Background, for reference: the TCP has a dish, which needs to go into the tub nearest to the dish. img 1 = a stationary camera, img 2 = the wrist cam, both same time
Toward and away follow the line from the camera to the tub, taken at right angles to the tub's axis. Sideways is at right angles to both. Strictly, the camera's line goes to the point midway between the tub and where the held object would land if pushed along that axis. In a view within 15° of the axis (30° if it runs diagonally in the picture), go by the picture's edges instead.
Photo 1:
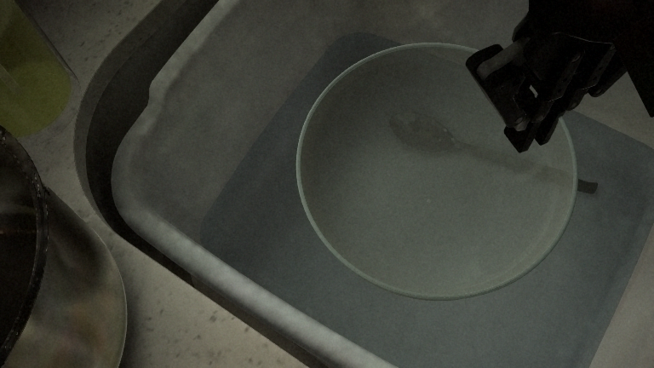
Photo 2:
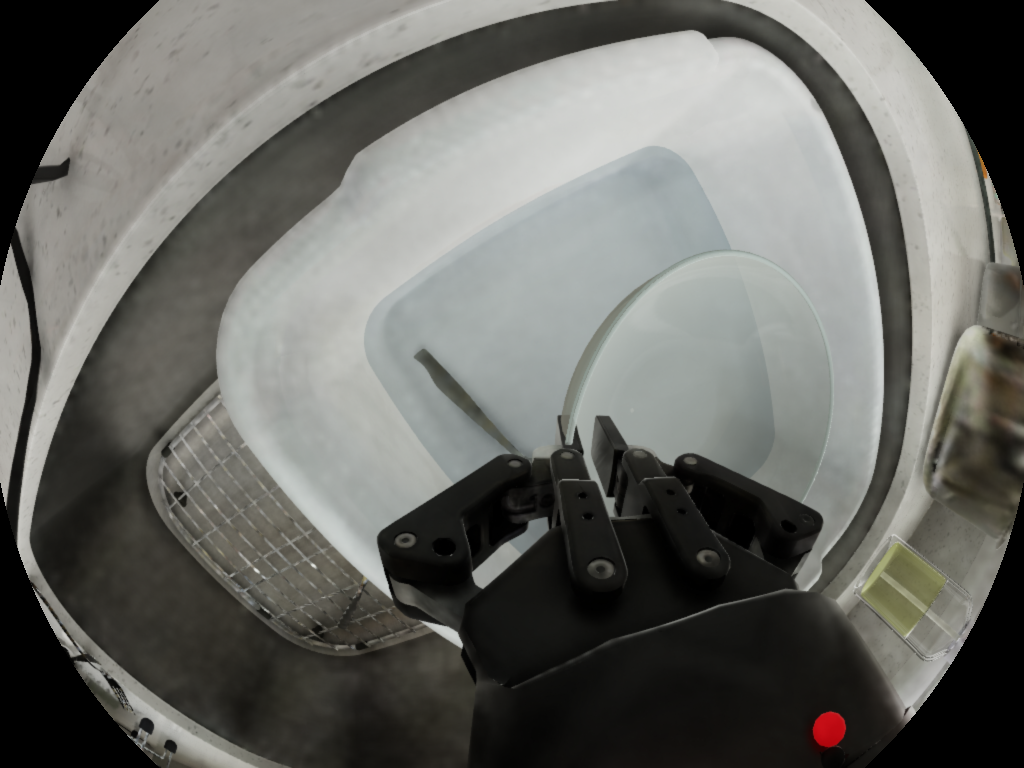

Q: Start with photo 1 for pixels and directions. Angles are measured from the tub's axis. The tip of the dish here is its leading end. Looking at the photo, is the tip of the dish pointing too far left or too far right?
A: It's pointing too far left.
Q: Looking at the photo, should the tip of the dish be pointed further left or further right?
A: It should be pointed further right.
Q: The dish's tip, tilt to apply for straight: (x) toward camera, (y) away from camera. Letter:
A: x
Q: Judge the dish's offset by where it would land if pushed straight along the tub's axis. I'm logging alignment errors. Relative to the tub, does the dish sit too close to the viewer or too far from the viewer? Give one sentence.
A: It sits too close to the viewer.
